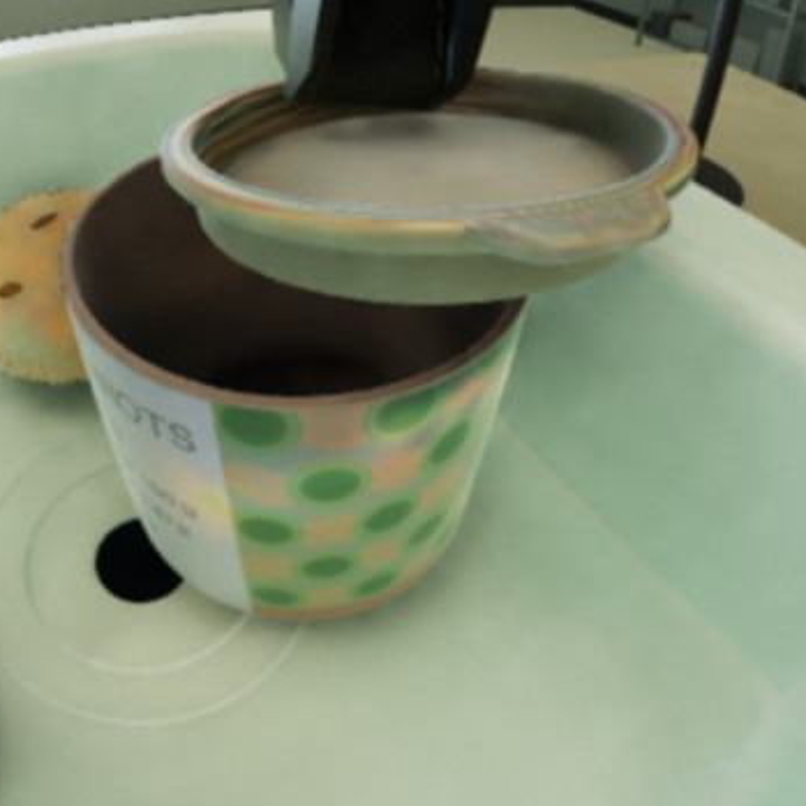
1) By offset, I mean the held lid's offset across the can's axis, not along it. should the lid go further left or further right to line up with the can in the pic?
further left

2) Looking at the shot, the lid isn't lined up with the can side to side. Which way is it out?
Right

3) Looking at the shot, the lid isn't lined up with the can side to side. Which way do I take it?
Left

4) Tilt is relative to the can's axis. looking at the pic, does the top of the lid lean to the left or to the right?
left

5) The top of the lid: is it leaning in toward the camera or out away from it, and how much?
Out away from the camera, 7 degrees

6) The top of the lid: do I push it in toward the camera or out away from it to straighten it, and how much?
In toward the camera, 7 degrees

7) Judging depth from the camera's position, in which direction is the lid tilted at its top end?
Away from the camera's position
